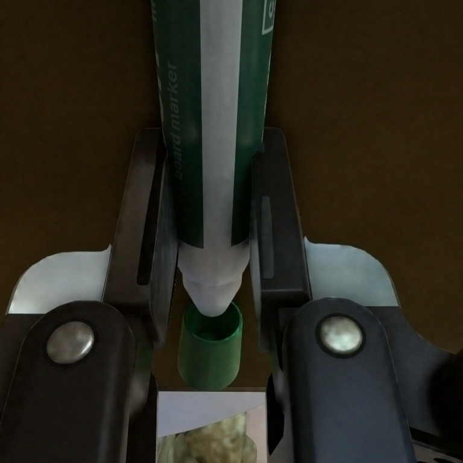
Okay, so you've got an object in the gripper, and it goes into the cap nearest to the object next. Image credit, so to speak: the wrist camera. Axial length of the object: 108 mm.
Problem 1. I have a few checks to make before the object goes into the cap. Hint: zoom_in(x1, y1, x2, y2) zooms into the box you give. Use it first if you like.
zoom_in(80, 150, 300, 370)
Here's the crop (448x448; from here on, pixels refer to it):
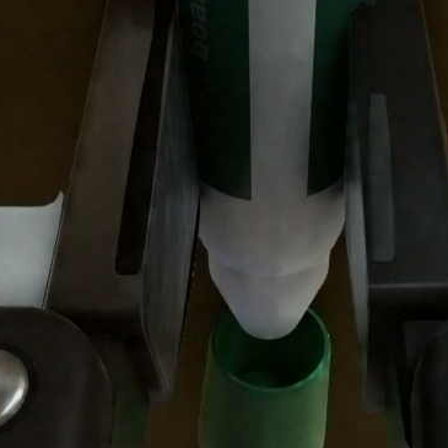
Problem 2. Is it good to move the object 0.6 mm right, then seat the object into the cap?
No. Swing the object's tail end 3.2° right, pivoting on its leading end. Then make that move, and push it straight in.
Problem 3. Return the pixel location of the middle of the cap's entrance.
[270, 340]
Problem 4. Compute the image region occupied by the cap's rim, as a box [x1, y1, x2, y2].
[215, 297, 324, 388]
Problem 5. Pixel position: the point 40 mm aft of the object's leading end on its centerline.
[270, 49]
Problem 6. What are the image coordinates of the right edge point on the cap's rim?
[325, 345]
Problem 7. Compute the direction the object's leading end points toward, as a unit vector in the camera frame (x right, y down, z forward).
[-0.04, 0.76, 0.65]
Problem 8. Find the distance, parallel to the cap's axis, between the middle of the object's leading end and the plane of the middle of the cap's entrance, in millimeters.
5.4 mm
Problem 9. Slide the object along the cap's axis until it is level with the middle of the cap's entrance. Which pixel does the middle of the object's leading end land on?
[266, 339]
